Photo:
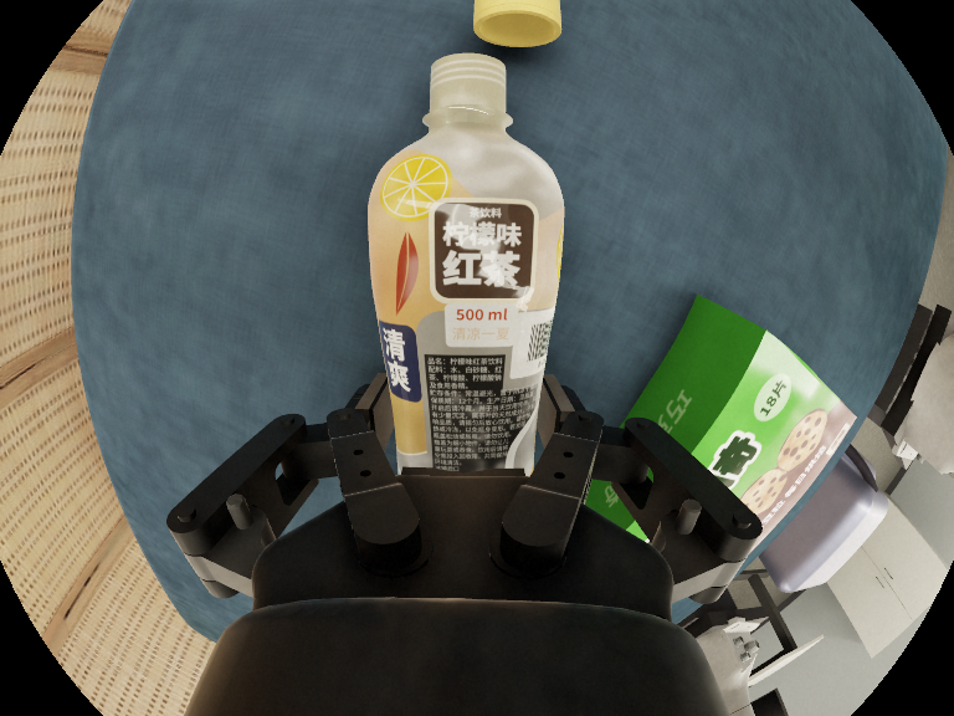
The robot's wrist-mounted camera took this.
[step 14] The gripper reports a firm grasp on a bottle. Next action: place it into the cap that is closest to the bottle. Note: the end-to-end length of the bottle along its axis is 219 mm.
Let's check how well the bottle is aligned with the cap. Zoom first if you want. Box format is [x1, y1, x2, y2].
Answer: [260, 0, 710, 450]
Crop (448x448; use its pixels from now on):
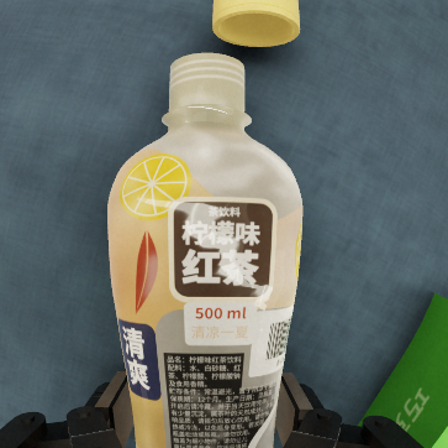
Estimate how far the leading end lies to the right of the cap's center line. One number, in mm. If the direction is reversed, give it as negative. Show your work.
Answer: Leading end at (207, 68), cap at (256, 30)
Gap along the axis ≈ 16.8 mm
Pushed straight in, it lands at (208, 30)
Its miss has a component of 48.2 px to the left
Scale that way ≈ 2.84 px/mm
Offset = 48.2 / 2.84 = 17.0 mm
Answer: -17.0
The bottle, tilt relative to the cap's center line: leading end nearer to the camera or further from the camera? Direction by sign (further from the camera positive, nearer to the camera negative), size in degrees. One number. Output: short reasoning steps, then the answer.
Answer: If it were straight, the bottle would be seen about 67° from end-on
It's seen about 64° from end-on
Its back end leans 67 - 64 = 3° nearer to the camera, so its leading end points further from the camera
Answer: +3
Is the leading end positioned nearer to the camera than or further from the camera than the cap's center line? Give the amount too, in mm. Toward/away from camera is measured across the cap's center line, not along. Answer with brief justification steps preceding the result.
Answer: Leading end at (207, 68), cap at (256, 30)
Gap along the axis ≈ 16.8 mm
Pushed straight in, it lands at (208, 30)
Its miss has a component of 1.3 px further from the camera
Scale that way ≈ 1.19 px/mm
Offset = 1.3 / 1.19 = 1.1 mm
Answer: Further, 1.1 mm
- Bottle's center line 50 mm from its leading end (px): (205, 200)
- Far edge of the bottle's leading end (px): (209, 82)
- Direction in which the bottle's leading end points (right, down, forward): [0.01, -0.94, -0.34]
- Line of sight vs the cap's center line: 61°
